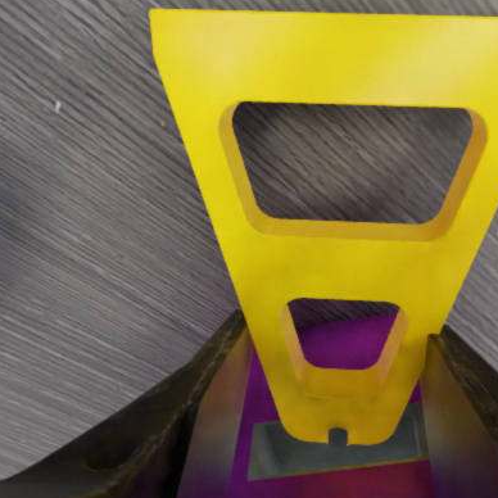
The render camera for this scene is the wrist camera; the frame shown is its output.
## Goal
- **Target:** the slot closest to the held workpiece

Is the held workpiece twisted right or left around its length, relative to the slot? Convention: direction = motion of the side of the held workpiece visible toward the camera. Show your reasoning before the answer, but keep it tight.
Across its leading end, its midline runs from [298, 425] to [377, 430]
Matched to the slot, that would run from [298, 427] to [377, 428]
So it's rolled about 3° left
Final answer: Left

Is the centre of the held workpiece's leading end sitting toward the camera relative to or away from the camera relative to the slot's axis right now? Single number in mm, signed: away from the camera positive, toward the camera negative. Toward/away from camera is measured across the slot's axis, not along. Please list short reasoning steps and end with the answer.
Leading end at [338, 427], slot at [337, 439]
Gap along the axis ≈ 7.1 mm
Pushed straight in, it lands at [341, 440]
Its miss has a component of 1.5 px toward the camera
Scale that way ≈ 2.65 px/mm
Offset = 1.5 / 2.65 = 0.6 mm
Final answer: -0.6

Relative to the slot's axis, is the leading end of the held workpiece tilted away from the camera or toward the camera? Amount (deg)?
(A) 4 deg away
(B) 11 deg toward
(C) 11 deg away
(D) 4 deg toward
B

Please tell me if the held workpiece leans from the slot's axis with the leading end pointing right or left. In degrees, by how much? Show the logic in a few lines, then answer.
Leading end at [338, 427]
50 mm back along its center line: [344, 294]
If it were straight, that would be at [307, 321]
The difference has a component of 43.7 px right
At about 3.51 px/mm, that's 43.7 / 3.51 = 12.5 mm
Its back end leans asin(12.5 / 50) = 14° that way, so its leading end points left
Final answer: Left, 14 deg

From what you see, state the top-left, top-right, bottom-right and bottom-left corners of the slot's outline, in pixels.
[262, 425], [411, 405], [422, 456], [257, 476]

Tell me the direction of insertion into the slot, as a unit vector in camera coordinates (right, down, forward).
[0.18, 0.81, 0.56]

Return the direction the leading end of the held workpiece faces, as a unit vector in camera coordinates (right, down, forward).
[-0.03, 0.93, 0.36]

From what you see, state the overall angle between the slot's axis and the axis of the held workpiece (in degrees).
18 deg
